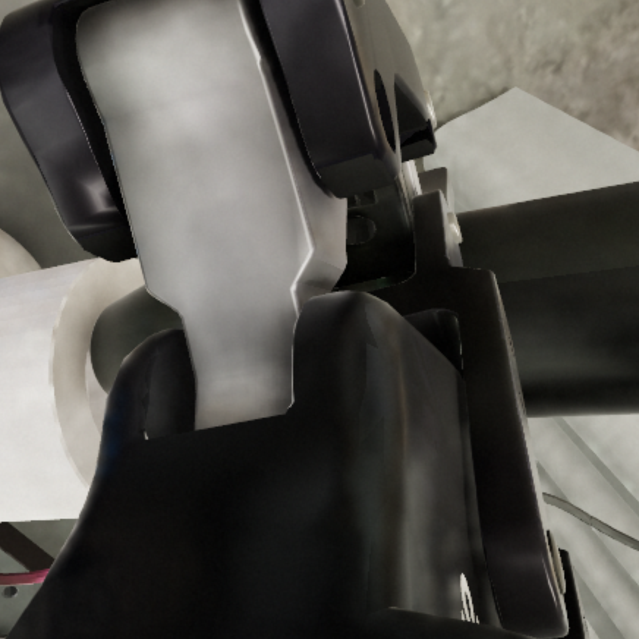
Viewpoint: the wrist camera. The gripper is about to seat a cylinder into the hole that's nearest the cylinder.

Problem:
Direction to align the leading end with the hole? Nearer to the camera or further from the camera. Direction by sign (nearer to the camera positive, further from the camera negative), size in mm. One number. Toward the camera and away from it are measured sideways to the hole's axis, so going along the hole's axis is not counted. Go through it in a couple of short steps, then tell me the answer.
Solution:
Leading end at (123, 352), hole at (139, 380)
Gap along the axis ≈ 1.5 mm
Pushed straight in, it lands at (117, 352)
Its miss has a component of 18.0 px nearer to the camera
Scale that way ≈ 2.41 px/mm
Offset = 18.0 / 2.41 = 7.5 mm
Final answer: -7.5

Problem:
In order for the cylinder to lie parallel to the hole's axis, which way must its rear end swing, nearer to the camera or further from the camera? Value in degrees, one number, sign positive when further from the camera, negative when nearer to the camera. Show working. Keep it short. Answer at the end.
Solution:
If it were straight, the cylinder would be seen about 54° from end-on
It's seen about 48° from end-on
Its rear end leans 54 - 48 = 6° nearer to the camera, so its leading end points further from the camera
Final answer: 6

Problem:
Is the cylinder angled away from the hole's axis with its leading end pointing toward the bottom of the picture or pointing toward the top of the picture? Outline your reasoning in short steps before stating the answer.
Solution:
Leading end at (123, 352)
50 mm back along its center line: (300, 333)
If it were straight, that would be at (310, 323)
The difference has a component of 8.2 px toward the bottom of the picture
At about 4.66 px/mm, that's 8.2 / 4.66 = 1.8 mm
Its rear end leans asin(1.8 / 50) = 2° that way, so its leading end points toward the top of the picture
Final answer: up

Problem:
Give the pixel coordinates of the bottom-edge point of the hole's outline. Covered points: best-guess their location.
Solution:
(149, 464)

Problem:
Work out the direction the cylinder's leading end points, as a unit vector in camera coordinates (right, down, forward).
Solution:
[-0.86, 0.13, 0.50]

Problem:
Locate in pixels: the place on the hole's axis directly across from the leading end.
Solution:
(144, 380)
